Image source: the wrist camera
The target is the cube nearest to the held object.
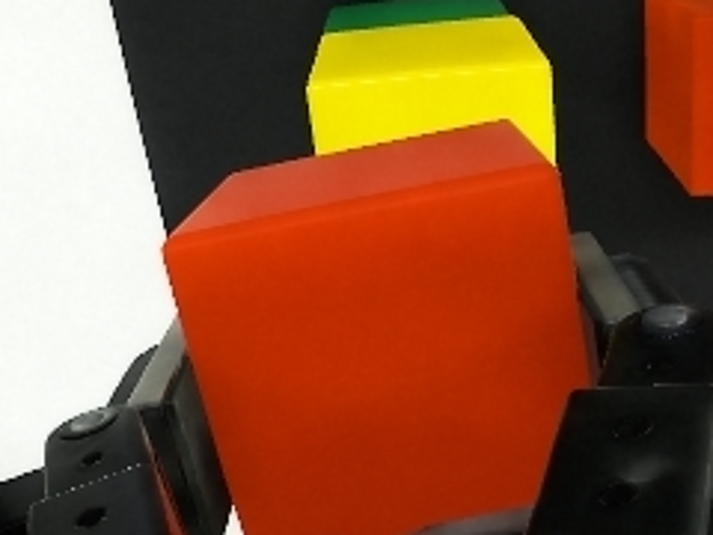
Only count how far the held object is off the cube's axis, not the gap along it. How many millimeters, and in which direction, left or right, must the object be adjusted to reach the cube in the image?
9.5 mm, right
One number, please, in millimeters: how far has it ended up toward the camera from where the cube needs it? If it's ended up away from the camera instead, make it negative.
-3.2 mm
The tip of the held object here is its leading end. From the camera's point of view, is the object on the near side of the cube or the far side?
The far side.
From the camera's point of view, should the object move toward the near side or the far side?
Toward the near side.
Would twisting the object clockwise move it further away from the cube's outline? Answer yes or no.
No
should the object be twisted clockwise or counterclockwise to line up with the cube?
clockwise
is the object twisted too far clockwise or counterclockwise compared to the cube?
counterclockwise
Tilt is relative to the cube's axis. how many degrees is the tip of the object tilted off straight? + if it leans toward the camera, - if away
-10°
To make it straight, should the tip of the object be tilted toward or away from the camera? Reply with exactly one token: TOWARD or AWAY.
TOWARD
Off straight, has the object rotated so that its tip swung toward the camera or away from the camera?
Away from the camera
